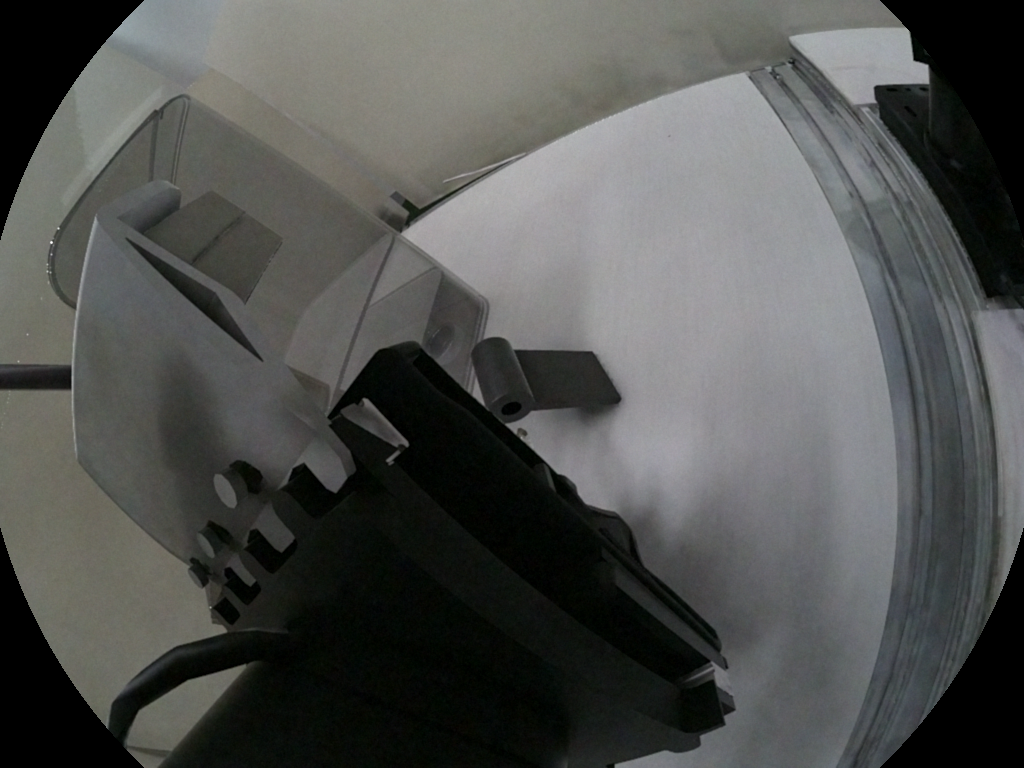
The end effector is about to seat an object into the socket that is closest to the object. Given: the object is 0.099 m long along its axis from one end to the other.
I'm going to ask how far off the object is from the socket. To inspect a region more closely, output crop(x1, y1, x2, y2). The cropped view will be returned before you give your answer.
crop(480, 370, 580, 470)
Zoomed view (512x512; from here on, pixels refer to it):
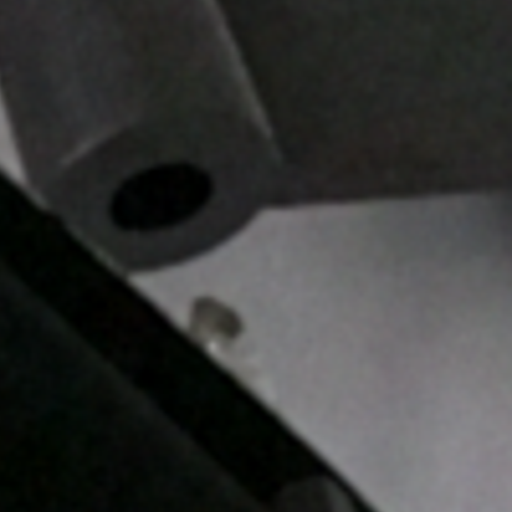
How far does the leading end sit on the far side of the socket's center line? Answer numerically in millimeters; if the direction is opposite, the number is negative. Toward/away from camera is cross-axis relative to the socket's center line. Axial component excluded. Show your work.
Leading end at [201, 301], socket at [160, 198]
Gap along the axis ≈ 8.1 mm
Pushed straight in, it lands at [179, 239]
Its miss has a component of 45.1 px away from the camera
Scale that way ≈ 5.88 px/mm
Offset = 45.1 / 5.88 = 7.7 mm
Answer: 7.7
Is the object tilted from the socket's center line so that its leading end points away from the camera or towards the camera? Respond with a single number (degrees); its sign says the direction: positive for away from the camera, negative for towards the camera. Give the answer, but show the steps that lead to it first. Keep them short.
If it were straight, the object would be seen about 57° from end-on
It's seen about 49° from end-on
Its rear end leans 57 - 49 = 8° towards the camera, so its leading end points away from the camera
Answer: 8
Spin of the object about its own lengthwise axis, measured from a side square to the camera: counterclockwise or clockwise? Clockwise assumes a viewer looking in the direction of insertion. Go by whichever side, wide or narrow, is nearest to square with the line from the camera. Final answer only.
Clockwise
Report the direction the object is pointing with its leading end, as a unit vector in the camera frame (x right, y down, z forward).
[-0.26, -0.62, 0.74]
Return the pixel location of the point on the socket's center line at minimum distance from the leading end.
[183, 261]
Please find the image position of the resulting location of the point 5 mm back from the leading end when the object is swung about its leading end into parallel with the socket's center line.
[216, 341]
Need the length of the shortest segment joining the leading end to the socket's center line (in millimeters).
7.7
